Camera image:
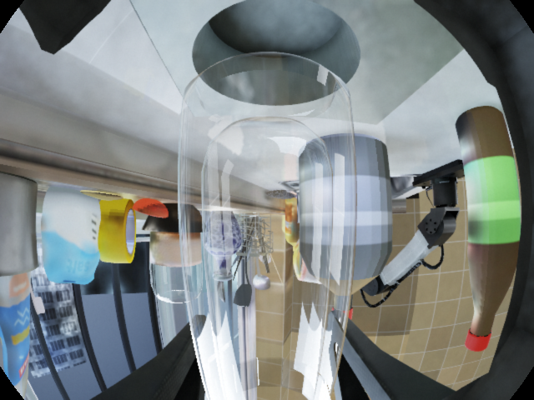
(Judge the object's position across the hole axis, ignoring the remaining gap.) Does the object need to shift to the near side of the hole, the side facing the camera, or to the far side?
near
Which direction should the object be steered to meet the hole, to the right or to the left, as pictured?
It should be steered to the right.
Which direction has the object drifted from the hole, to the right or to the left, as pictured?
It has drifted to the left.
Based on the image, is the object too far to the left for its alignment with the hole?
Yes
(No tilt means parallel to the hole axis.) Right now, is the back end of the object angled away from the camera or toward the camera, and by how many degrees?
Away from the camera, 7.2 degrees
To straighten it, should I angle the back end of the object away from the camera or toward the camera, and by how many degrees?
Toward the camera, 7.2 degrees
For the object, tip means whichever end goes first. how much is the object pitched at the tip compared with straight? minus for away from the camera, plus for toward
+7.2°
